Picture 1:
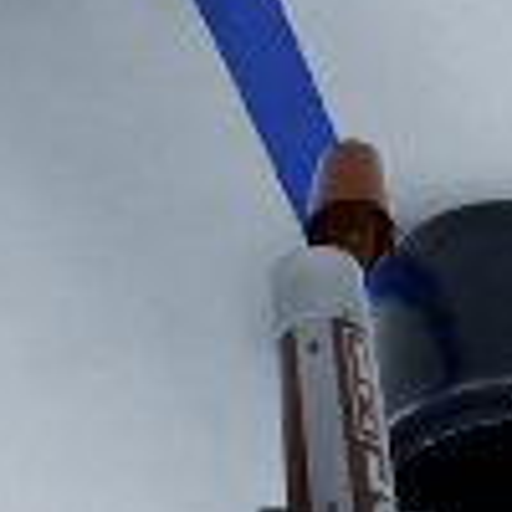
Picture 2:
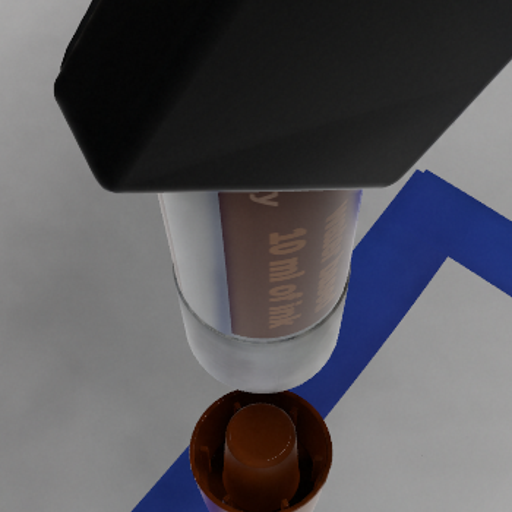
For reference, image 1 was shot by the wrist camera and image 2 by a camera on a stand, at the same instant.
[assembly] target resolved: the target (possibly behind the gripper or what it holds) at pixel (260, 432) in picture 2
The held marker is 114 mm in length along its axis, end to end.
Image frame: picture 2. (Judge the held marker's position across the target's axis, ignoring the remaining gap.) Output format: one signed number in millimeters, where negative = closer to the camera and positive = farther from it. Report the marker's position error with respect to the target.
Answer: 8

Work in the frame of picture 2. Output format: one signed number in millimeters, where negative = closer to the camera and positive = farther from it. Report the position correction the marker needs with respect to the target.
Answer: -8

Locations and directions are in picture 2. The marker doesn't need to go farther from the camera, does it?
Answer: No, it doesn't.

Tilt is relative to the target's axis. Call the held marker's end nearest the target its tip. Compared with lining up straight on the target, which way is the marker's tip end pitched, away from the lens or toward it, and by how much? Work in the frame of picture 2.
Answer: Away from the lens, 9°
